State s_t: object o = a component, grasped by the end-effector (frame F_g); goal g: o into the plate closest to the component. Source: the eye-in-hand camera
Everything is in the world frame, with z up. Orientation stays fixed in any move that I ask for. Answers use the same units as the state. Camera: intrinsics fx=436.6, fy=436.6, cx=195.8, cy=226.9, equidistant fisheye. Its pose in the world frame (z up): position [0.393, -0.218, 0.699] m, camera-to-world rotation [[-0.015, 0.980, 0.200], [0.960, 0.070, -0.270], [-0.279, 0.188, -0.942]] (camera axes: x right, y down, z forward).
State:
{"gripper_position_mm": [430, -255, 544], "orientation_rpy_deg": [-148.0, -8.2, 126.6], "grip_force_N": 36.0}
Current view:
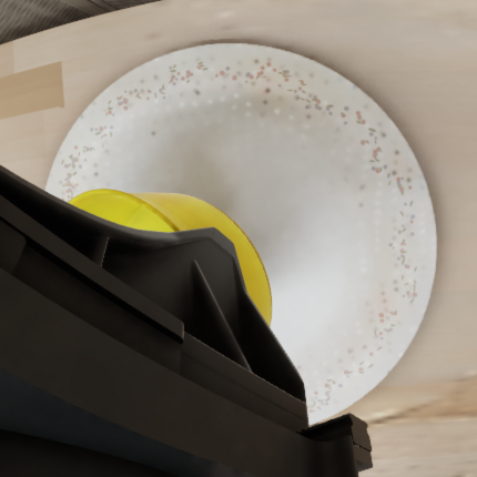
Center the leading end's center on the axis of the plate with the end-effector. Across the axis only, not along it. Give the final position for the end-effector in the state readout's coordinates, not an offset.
[431, -251, 544]
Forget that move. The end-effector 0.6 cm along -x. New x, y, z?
[424, -255, 544]
